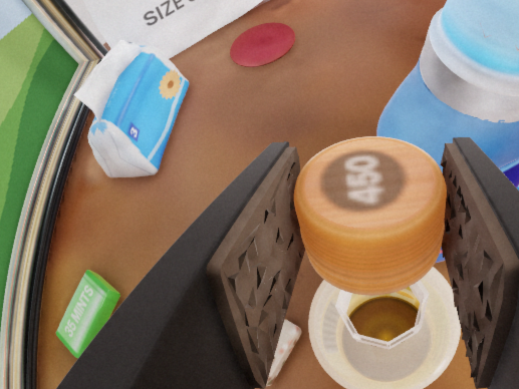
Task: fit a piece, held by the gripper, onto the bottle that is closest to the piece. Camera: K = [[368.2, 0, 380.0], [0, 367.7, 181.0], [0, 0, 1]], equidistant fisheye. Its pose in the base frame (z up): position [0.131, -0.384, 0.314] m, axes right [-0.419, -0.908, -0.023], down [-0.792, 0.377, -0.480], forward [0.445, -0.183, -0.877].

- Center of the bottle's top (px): [382, 300]
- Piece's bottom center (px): [373, 237]
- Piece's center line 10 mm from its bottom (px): [371, 208]
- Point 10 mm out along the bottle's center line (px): [381, 294]
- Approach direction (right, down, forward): [0.02, 0.48, 0.88]

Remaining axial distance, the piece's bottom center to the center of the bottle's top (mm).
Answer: Unclear from nearly end-on: roughly 18 to 29 mm. A side view would help.
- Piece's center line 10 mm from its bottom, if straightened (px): [371, 220]
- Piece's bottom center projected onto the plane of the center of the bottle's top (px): [376, 263]
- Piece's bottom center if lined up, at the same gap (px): [380, 283]

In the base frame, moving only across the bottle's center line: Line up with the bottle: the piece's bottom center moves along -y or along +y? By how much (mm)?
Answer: 3.2 mm +y

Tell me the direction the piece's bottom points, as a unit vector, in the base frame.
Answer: [-0.29, 0.12, -0.95]

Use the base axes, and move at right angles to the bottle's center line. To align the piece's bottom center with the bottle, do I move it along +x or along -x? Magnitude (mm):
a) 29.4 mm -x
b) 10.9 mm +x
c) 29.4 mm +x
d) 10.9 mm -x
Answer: d

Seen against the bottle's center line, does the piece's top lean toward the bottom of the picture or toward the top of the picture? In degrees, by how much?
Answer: 18° up

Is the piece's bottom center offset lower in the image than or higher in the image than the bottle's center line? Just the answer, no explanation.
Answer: Higher

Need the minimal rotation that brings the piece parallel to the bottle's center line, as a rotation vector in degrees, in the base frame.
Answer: [-7, -17, 0]

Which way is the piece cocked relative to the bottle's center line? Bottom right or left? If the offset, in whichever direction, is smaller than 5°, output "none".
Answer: none
